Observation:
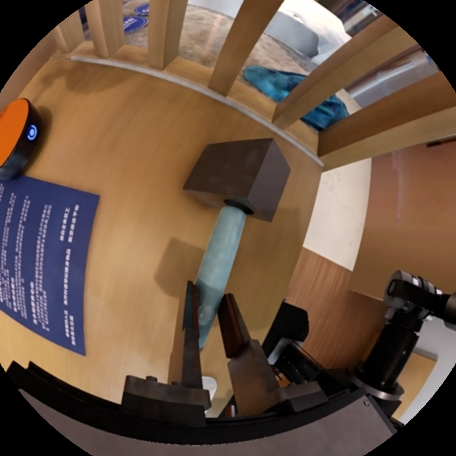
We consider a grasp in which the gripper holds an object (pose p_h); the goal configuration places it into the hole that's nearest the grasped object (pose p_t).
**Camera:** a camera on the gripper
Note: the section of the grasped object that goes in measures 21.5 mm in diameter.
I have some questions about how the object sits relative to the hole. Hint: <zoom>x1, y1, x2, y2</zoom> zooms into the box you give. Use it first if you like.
<zoom>150, 170, 280, 300</zoom>
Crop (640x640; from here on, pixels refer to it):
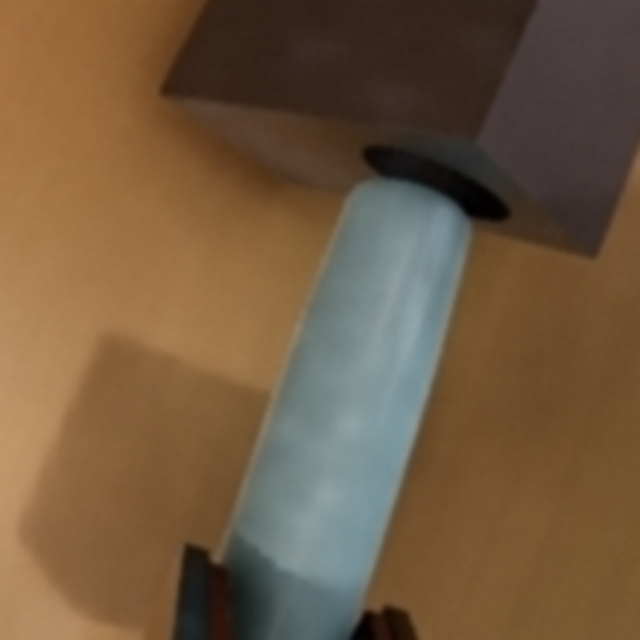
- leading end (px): (414, 200)
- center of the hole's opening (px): (435, 184)
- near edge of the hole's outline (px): (444, 164)
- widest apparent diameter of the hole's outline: 162 px
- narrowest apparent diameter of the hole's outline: 40 px
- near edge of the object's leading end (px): (422, 180)
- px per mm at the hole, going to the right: 6.1
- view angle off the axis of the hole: 76°
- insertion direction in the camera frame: [0.41, -0.91, 0.12]
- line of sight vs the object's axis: 71°
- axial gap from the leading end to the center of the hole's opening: 5.0 mm
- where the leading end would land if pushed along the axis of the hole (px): (427, 172)
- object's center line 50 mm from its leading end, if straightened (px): (282, 495)

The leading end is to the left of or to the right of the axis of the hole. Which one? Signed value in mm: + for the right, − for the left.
-1.9

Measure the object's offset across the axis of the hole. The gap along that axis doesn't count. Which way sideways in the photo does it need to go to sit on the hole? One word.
right

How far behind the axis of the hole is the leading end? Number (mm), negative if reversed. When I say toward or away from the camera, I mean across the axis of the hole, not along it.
-5.1

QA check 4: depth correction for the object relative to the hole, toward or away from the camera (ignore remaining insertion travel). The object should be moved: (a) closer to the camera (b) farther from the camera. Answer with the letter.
b

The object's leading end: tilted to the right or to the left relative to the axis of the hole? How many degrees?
left, 6°

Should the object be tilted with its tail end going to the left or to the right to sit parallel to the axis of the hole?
left

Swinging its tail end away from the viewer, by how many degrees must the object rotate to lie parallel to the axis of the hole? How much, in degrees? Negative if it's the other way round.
7

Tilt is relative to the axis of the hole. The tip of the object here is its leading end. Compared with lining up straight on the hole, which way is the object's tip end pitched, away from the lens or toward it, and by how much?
Away from the lens, 7°
